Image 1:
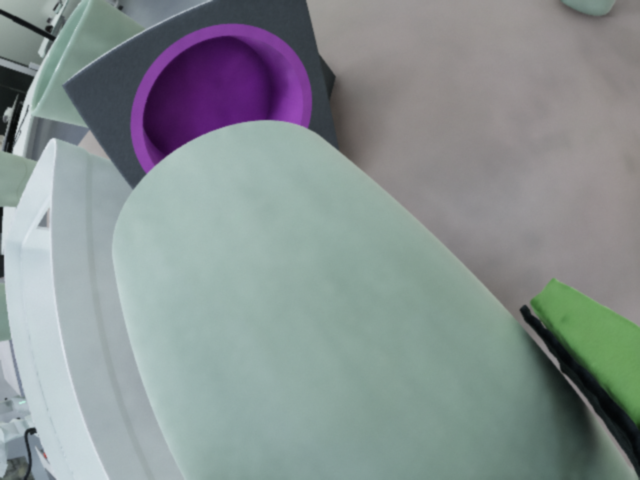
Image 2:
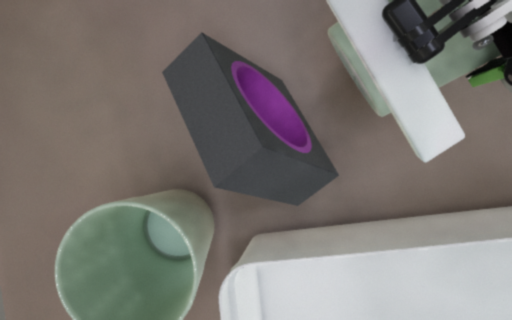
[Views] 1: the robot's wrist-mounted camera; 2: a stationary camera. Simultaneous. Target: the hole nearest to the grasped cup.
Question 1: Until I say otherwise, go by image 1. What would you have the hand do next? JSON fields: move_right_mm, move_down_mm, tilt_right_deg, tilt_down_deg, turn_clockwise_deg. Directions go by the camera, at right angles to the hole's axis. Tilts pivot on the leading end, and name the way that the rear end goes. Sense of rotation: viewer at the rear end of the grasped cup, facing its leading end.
{"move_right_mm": 18.9, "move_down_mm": -7.3, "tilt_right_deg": -3, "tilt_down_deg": -14, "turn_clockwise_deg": 0}
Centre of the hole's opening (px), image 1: (228, 120)
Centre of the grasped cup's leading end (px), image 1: (232, 225)
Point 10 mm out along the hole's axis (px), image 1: (235, 127)
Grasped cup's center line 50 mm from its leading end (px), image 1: (339, 390)
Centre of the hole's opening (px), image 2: (273, 106)
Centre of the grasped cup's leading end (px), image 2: (352, 74)
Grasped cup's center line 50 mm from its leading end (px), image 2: (422, 31)
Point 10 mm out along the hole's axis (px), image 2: (283, 97)
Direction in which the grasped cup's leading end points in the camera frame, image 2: [-0.84, 0.52, 0.17]
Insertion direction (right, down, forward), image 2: [-0.72, 0.59, 0.37]
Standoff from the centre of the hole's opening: 57 mm
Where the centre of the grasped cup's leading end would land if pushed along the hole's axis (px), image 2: (287, 128)
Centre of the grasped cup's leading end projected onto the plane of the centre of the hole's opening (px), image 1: (189, 149)
